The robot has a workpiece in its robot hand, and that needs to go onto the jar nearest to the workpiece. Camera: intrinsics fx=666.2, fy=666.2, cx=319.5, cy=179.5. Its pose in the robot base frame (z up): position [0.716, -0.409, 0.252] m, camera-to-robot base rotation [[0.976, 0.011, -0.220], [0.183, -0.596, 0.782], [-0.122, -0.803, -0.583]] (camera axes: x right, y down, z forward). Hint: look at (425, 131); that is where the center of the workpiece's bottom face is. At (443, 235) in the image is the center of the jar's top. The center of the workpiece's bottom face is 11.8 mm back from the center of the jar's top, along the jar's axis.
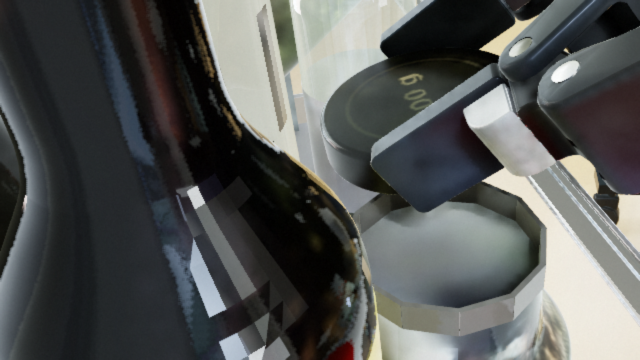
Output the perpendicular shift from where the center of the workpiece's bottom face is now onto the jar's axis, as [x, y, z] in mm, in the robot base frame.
[6.0, -32.0, 0.0]
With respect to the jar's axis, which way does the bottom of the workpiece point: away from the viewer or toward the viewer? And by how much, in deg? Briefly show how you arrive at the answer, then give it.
If it were straight, the workpiece would be seen about 58° from end-on
It's seen about 57° from end-on
Its tail end leans 58 - 57 = 1° toward the viewer, so its bottom points away from the viewer
So: away, 1°
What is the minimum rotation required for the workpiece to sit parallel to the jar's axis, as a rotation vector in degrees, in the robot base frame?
[-2, 7, 0]
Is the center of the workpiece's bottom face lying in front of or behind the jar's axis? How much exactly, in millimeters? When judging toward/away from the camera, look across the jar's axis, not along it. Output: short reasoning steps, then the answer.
Bottom at (425, 131), jar at (443, 235)
Gap along the axis ≈ 11.8 mm
Pushed straight on, it lands at (427, 164)
Its miss has a component of 71.2 px away from the viewer
Scale that way ≈ 2.2 px/mm
Offset = 71.2 / 2.2 = 32.4 mm
So: behind, 32.4 mm
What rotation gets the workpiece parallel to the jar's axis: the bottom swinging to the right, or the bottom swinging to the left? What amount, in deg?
left, 7°
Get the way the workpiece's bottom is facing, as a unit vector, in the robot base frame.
[0.12, 0.03, -0.99]
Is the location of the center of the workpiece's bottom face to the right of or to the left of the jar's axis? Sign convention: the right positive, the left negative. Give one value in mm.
-4.0
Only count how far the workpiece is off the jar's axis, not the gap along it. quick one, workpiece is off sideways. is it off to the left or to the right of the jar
to the left
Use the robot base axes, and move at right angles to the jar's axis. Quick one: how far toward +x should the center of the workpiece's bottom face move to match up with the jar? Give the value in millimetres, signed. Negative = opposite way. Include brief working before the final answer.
Move to the right ≈ 4.0 mm, along [1.00, 0.06, 0.00]
Move away from the viewer ≈ -32.3 mm, along [-0.06, 1.00, 0.00]
x: 4.0 × 1.0 + -32.3 × -0.06 = 5.9 mm
So: 5.9
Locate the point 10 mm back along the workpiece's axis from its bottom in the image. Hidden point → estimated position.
(420, 101)
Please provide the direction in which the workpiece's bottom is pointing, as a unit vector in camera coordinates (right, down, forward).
[0.25, 0.78, 0.57]
